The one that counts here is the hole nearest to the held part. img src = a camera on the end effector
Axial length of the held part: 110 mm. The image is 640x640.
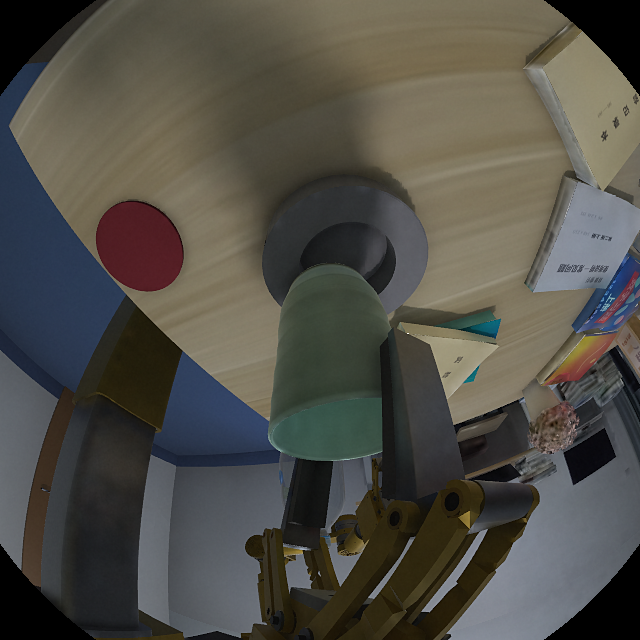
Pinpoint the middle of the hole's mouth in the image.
(348, 268)
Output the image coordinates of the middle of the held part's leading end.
(328, 296)
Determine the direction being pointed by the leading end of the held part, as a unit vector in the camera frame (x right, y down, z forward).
[-0.06, -0.69, 0.72]
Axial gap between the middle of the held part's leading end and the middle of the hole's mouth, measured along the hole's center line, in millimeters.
5.1 mm
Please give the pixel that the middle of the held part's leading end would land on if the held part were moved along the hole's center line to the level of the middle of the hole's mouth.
(327, 292)
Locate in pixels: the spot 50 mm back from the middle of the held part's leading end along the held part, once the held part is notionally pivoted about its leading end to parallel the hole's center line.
(335, 347)
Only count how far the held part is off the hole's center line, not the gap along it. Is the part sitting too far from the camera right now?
Yes
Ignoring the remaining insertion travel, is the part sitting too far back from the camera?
Yes.
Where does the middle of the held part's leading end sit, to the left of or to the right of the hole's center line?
Left
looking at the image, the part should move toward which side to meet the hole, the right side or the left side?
the right side
